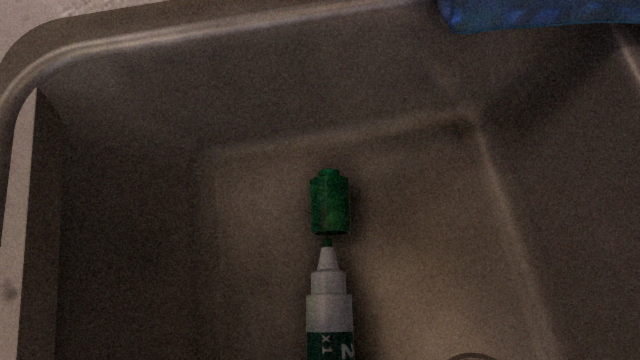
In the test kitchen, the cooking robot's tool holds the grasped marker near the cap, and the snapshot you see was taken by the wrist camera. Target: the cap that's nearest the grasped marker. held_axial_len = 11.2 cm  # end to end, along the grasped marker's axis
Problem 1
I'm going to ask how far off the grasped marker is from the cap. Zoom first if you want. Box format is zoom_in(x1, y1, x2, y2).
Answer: zoom_in(270, 210, 370, 310)
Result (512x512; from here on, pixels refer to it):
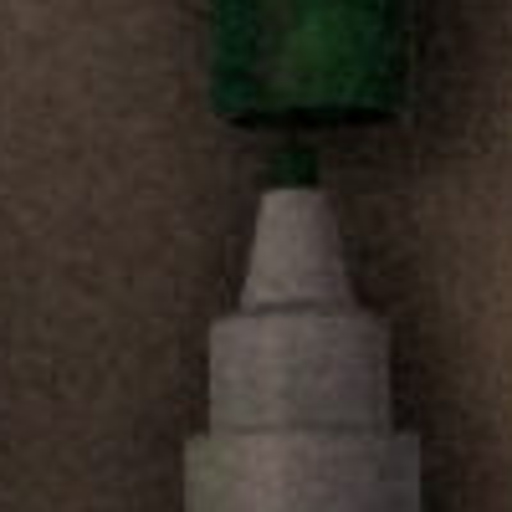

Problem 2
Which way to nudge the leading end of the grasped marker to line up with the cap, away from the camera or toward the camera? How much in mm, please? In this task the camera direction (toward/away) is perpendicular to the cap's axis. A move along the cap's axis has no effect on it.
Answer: Unclear from this view: somewhere between 3.0 mm toward and 11.0 mm away. I'd look again from closer, or from another side.

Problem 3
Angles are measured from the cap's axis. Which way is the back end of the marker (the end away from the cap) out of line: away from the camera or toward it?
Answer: Toward it

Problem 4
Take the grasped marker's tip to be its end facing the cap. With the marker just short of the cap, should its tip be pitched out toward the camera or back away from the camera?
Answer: Out toward the camera

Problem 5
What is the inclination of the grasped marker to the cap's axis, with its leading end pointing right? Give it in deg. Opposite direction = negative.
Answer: 0

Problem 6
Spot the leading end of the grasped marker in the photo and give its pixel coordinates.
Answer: (293, 148)

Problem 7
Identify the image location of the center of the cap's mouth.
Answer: (313, 119)

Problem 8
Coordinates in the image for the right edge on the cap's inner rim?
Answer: (398, 116)

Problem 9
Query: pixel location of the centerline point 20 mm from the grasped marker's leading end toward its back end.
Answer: (300, 410)

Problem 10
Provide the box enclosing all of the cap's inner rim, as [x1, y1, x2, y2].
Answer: [228, 107, 398, 129]

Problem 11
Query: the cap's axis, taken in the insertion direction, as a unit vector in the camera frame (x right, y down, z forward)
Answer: [-0.03, -0.96, 0.28]

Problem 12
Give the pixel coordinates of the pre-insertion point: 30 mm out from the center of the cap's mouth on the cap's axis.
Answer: (327, 509)

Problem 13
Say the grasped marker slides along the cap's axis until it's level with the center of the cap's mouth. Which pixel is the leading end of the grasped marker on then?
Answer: (292, 115)
